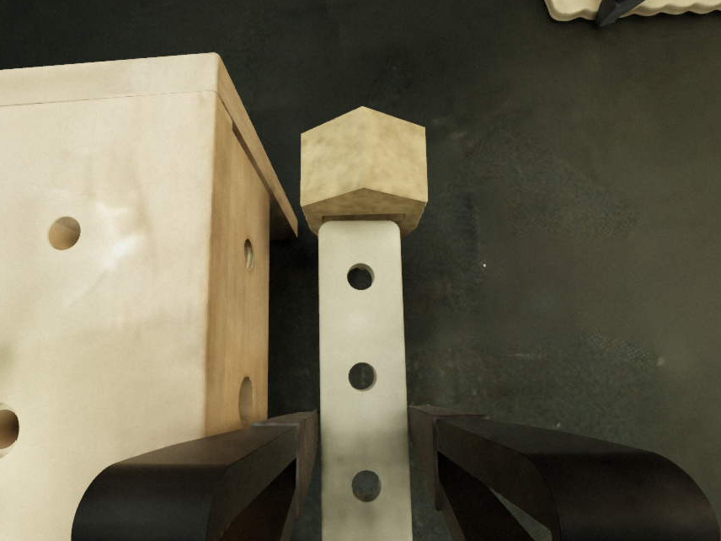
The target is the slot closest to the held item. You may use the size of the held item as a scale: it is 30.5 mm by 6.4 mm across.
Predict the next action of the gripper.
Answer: Roll the held item 6° counterclockwise, as seen from its back end. Shift the held item 0.0016 m right. Then guide it straight in.

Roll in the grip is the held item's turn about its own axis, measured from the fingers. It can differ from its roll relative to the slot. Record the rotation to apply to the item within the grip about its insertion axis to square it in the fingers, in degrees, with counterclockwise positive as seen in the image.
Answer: +6°

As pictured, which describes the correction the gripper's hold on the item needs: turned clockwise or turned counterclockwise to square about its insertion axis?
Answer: It needs to be turned counterclockwise.

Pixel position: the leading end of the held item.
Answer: (358, 222)

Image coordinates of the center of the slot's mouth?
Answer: (363, 218)

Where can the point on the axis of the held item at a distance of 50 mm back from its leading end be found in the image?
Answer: (362, 355)

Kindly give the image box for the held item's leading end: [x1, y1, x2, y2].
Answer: [322, 218, 396, 225]

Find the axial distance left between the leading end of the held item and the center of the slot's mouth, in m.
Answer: 0.0014 m

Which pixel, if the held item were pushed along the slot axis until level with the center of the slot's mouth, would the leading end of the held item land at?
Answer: (358, 218)

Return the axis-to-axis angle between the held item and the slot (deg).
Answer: 1°
